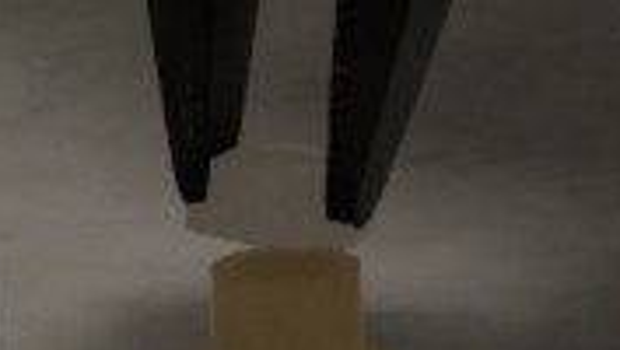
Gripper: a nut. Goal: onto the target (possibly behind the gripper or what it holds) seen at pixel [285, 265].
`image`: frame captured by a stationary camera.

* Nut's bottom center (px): (280,232)
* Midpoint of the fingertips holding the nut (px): (272,248)
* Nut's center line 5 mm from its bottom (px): (286,157)
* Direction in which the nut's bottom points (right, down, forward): [-0.05, 0.96, 0.29]
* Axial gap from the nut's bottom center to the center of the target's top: 2.1 mm
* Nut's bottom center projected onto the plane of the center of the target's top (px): (280,263)
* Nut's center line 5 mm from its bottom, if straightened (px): (277,158)
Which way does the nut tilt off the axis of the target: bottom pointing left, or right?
Left
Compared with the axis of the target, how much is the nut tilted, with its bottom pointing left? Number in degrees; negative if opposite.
6
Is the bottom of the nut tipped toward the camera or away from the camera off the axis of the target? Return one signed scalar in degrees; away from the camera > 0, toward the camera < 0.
-6
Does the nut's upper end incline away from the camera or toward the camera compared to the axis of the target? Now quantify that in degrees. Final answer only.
Away, 6°
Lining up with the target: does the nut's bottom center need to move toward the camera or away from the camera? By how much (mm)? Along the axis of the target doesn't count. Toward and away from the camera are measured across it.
Toward, 0.3 mm
